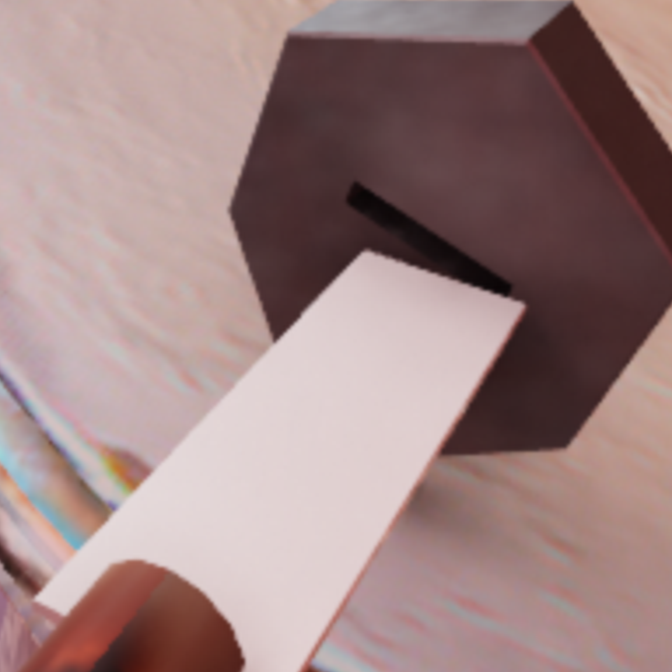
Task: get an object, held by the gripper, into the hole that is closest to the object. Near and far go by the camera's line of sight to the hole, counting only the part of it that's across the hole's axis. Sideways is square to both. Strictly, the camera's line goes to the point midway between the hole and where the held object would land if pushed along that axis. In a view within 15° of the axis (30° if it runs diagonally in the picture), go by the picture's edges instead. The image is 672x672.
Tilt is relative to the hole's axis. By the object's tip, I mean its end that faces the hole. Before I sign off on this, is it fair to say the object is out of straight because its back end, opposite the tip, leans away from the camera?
No

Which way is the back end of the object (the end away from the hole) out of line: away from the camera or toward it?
Toward it

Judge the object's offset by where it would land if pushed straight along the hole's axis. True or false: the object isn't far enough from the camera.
False

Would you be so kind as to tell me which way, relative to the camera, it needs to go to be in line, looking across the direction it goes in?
Toward the camera

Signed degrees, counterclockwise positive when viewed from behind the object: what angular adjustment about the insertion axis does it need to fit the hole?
-15.5

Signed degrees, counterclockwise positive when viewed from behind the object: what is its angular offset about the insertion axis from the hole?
+15.5

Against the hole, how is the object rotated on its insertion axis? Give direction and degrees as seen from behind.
Anticlockwise 15.5°

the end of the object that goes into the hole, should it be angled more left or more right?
right

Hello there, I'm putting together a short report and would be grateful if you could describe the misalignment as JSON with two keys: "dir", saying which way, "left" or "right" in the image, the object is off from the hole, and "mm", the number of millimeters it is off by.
{"dir": "right", "mm": 6.5}

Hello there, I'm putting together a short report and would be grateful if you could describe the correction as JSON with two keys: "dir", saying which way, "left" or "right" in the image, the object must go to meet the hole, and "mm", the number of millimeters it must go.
{"dir": "left", "mm": 6.5}

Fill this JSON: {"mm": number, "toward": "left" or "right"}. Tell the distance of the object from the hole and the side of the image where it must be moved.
{"mm": 6.5, "toward": "left"}
